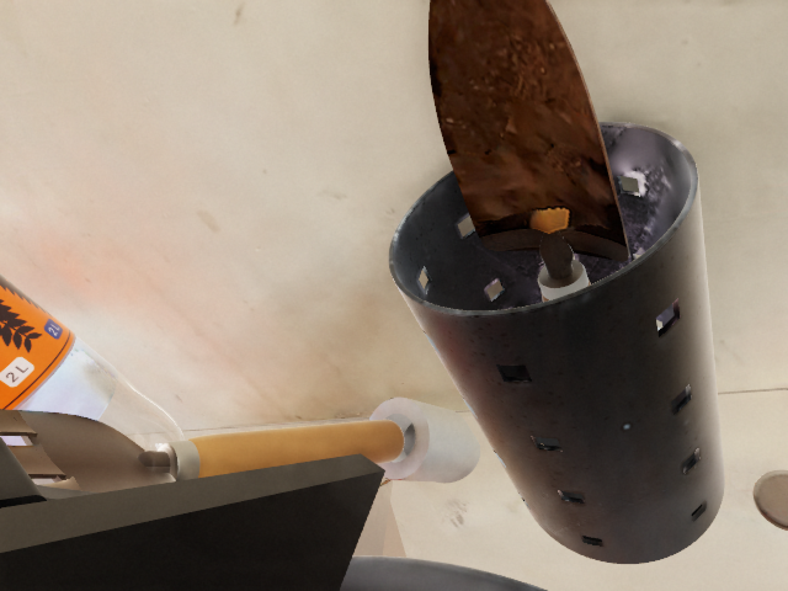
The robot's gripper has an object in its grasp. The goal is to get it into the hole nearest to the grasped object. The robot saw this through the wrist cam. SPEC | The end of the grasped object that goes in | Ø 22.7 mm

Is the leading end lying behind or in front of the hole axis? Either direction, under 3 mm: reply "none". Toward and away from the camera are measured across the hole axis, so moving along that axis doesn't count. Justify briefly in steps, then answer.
Leading end at [390, 440], hole at [395, 437]
Gap along the axis ≈ 5.4 mm
Pushed straight in, it lands at [395, 441]
Its miss has a component of 0.7 px toward the viewer
Scale that way ≈ 1.49 px/mm
Offset = 0.7 / 1.49 = 0.5 mm
Answer: none
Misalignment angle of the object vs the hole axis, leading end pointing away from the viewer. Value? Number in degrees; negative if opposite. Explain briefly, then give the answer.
If it were straight, the object would be seen about 36° from end-on
It's seen about 36° from end-on
Its back end leans 36 - 36 = 0°
Answer: 0
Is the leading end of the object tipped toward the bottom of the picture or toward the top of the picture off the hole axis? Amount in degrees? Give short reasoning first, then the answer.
Leading end at [390, 440]
50 mm back along its center line: [327, 445]
If it were straight, that would be at [328, 431]
The difference has a component of 14.2 px toward the bottom of the picture
At about 2.25 px/mm, that's 14.2 / 2.25 = 6.3 mm
Its back end leans asin(6.3 / 50) = 7° that way, so its leading end points toward the top of the picture
Answer: Up, 7 degrees
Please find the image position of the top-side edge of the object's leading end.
[391, 420]
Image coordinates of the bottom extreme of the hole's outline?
[392, 462]
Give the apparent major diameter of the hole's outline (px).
49 px
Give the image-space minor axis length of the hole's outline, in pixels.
38 px
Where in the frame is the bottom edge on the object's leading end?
[388, 460]
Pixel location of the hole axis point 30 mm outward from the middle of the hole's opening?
[361, 432]
